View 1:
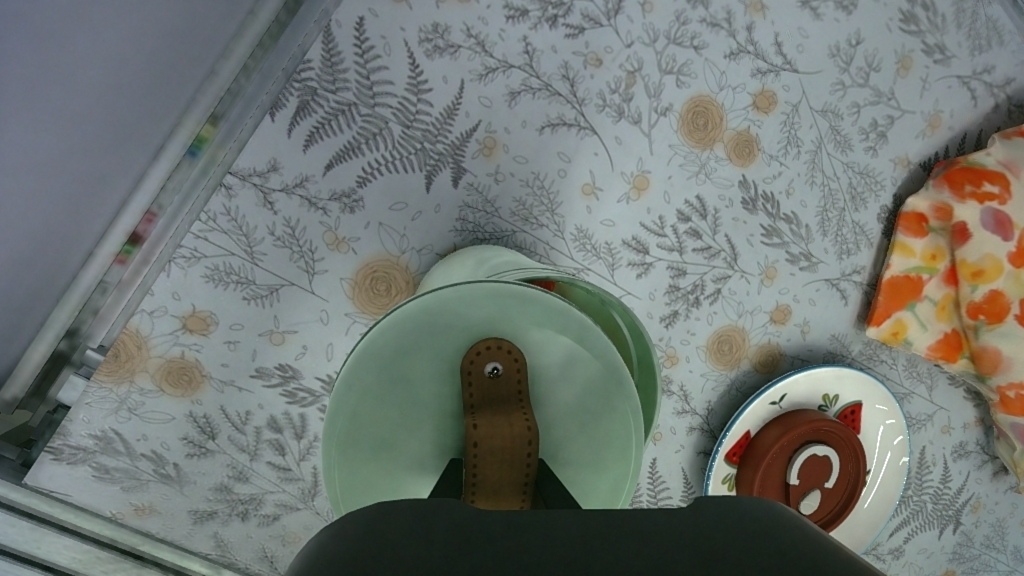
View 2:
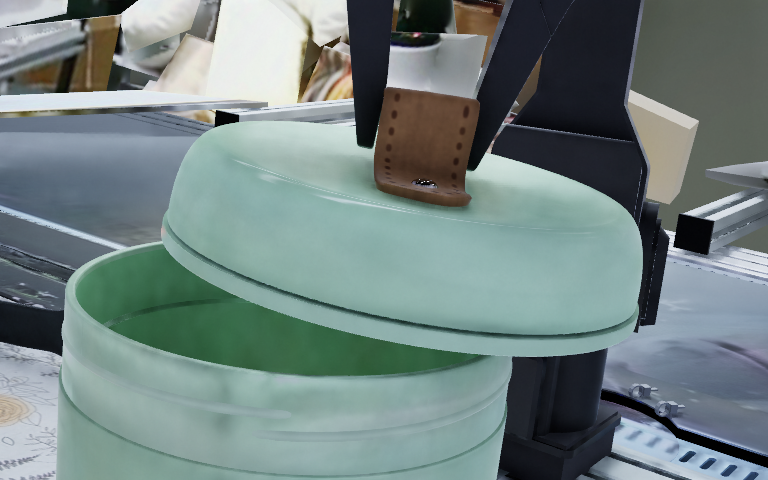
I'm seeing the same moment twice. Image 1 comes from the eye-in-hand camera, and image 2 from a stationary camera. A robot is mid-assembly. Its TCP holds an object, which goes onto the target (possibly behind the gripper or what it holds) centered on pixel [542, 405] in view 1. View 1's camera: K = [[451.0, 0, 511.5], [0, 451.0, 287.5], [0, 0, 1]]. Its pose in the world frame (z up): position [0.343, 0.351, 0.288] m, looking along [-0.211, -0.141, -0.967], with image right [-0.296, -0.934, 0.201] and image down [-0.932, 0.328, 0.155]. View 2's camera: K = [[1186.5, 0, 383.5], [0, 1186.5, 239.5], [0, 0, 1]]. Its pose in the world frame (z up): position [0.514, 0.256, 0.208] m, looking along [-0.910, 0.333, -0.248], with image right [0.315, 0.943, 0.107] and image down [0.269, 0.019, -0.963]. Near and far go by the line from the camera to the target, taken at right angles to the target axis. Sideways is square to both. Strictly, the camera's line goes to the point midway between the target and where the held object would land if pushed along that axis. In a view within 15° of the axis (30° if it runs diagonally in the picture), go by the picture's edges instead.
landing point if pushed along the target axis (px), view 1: [482, 418]
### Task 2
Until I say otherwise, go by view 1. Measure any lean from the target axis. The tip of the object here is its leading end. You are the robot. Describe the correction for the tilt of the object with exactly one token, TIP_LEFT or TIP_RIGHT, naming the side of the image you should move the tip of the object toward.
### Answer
TIP_LEFT
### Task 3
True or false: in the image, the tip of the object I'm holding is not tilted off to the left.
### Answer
True
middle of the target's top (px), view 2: [295, 295]
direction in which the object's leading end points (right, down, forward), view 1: [-0.12, -0.17, 0.98]
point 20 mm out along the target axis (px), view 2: [302, 213]
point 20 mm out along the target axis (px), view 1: [557, 428]
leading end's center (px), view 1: [486, 428]
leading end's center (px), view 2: [399, 268]
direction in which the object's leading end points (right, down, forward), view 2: [-0.19, 0.95, 0.23]
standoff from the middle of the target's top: 8 mm
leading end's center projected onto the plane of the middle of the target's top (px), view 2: [395, 301]
